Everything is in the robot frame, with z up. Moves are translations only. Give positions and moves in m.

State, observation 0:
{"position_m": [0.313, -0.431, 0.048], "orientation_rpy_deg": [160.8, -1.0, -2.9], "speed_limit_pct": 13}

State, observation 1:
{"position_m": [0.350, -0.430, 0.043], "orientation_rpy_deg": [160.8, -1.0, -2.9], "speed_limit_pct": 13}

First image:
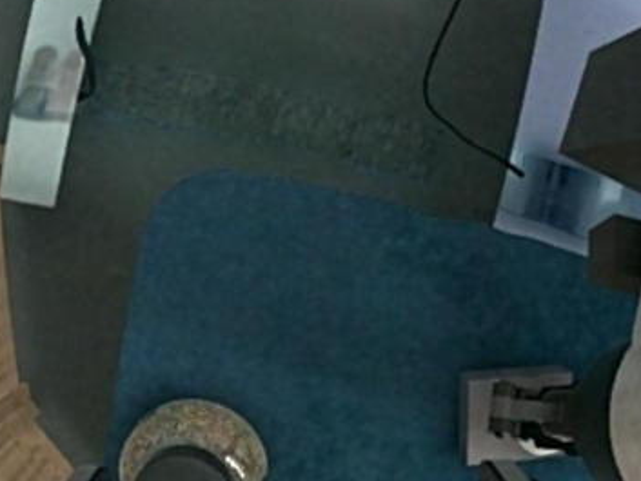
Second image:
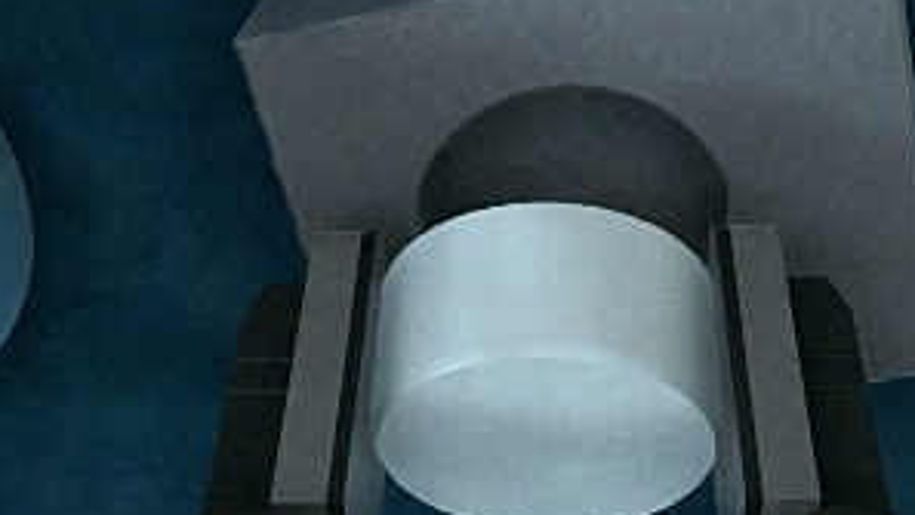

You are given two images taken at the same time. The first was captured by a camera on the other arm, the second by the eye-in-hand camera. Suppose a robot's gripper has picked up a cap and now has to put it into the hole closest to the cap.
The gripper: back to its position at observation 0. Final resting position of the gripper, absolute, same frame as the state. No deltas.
[0.313, -0.431, 0.048]

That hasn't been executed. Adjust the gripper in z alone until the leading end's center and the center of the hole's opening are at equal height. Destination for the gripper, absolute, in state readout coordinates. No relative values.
[0.350, -0.430, 0.024]

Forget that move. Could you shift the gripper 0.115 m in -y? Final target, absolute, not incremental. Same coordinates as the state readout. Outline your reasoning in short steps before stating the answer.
Now at [0.350, -0.430, 0.043]
Move by [0.000, -0.115, 0.000]
x: 0.350 + 0.000 = 0.350
y: -0.430 - 0.115 = -0.545
z: 0.043 + 0.000 = 0.043
Final answer: [0.350, -0.545, 0.043]
